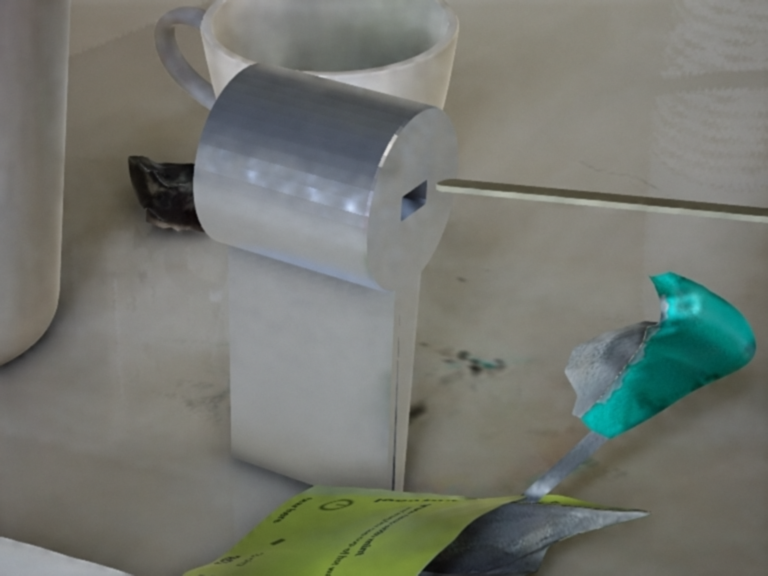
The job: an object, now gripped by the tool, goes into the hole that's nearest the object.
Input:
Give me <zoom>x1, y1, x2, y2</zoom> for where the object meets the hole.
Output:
<zoom>320, 50, 560, 290</zoom>
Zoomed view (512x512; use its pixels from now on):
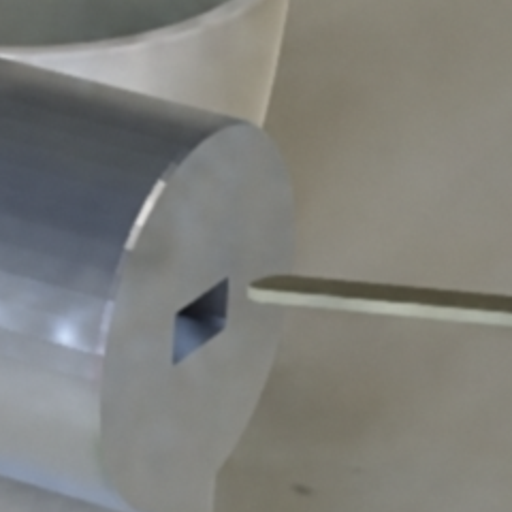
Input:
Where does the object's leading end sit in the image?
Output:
[255, 286]
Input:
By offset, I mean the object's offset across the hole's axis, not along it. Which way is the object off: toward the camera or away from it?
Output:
Toward the camera, 2.9 mm.
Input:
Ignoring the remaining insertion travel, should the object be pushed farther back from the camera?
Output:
Yes.
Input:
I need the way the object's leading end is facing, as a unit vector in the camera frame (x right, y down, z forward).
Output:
[-0.85, -0.11, 0.51]
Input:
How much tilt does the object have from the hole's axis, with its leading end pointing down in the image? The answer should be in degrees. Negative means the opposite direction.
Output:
9
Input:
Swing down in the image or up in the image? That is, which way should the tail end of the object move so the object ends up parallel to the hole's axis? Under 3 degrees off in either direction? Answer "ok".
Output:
down
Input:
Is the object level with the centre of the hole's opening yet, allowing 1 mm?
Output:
no
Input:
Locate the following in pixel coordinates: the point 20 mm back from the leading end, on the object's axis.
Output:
[457, 305]
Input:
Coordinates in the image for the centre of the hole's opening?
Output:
[200, 321]
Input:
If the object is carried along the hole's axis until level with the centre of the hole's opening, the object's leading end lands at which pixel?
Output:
[200, 271]
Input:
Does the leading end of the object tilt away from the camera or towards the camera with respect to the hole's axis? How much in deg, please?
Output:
away, 6 degrees
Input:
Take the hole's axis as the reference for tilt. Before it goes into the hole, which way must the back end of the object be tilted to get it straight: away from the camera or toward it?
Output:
The back end must be tilted 6° away from the camera.
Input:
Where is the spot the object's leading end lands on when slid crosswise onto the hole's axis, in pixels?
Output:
[255, 336]
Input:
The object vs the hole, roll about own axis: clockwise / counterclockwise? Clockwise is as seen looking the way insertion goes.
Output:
clockwise
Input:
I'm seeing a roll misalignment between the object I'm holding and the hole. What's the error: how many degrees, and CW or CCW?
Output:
8° CW
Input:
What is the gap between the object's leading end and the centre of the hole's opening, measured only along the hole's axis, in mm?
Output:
5.6 mm
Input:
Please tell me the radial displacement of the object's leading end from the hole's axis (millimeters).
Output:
5.1 mm
